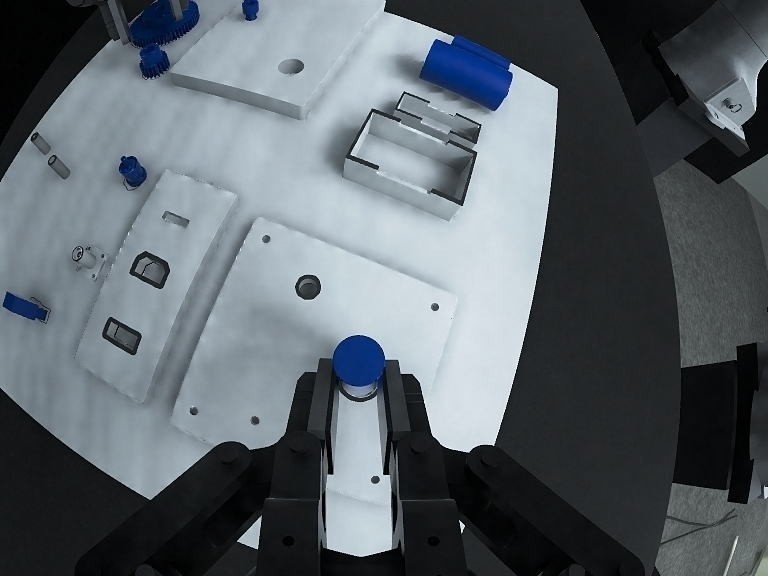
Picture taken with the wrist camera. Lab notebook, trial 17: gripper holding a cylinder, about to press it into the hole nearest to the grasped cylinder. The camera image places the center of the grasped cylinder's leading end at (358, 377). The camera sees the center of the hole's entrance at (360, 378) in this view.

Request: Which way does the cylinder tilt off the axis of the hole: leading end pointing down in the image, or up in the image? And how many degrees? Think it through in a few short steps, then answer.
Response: Leading end at (358, 377)
30 mm back along its center line: (358, 368)
If it were straight, that would be at (368, 377)
The difference has a component of 8.6 px up in the image
At about 2.8 px/mm, that's 8.6 / 2.8 = 3.1 mm
Its back end leans asin(3.1 / 30) = 6° that way, so its leading end points down in the image
Final answer: 6° down
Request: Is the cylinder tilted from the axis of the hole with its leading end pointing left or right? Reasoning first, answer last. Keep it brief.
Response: Leading end at (358, 377)
30 mm back along its center line: (358, 368)
If it were straight, that would be at (368, 377)
The difference has a component of 9.2 px left
At about 2.81 px/mm, that's 9.2 / 2.81 = 3.3 mm
Its back end leans asin(3.3 / 30) = 6° that way, so its leading end points right
Final answer: Right
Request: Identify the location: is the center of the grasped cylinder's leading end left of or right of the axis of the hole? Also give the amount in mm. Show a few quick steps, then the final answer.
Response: Leading end at (358, 377), hole at (360, 378)
Gap along the axis ≈ 8.5 mm
Pushed straight in, it lands at (356, 377)
Its miss has a component of 4.0 px left
Scale that way ≈ 2.16 px/mm
Offset = 4.0 / 2.16 = 1.9 mm
Final answer: 1.9 mm left
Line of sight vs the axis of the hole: 7°
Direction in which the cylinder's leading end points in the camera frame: [-0.07, 0.35, 0.93]
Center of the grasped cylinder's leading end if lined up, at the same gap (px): (362, 378)
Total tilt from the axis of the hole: 9°
